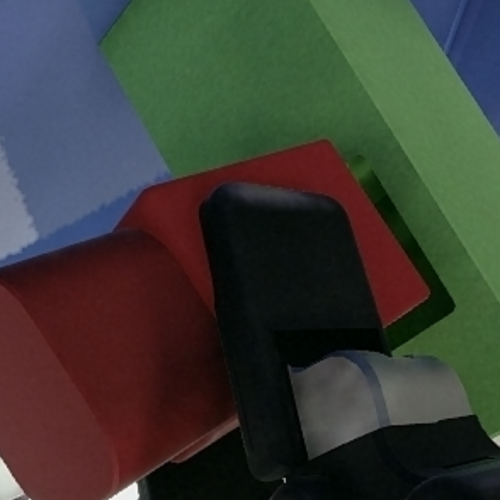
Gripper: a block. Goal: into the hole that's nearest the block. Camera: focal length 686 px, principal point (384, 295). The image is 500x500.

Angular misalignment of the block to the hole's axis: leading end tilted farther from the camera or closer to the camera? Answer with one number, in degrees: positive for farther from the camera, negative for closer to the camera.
-8
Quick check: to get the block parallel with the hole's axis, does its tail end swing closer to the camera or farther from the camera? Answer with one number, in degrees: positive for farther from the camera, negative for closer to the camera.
-8
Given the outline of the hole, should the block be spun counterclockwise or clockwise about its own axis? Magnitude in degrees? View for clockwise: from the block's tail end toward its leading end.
Counterclockwise, 1°
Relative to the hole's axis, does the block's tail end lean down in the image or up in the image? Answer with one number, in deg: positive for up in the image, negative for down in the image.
-10
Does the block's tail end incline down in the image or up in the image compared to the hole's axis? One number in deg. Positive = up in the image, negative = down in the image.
-10
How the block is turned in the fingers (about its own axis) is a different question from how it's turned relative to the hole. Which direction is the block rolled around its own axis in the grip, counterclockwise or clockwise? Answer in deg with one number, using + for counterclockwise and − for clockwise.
-1
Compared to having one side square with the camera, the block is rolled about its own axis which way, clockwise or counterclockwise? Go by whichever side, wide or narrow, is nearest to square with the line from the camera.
Counterclockwise
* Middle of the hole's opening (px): (344, 277)
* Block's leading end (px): (325, 259)
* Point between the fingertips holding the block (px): (219, 258)
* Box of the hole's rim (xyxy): [247, 151, 458, 392]
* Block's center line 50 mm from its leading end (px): (77, 381)
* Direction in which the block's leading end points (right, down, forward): [0.55, -0.34, 0.76]
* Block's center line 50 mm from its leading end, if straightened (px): (88, 306)
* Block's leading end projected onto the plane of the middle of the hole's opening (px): (342, 256)
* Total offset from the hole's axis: 4.0 mm
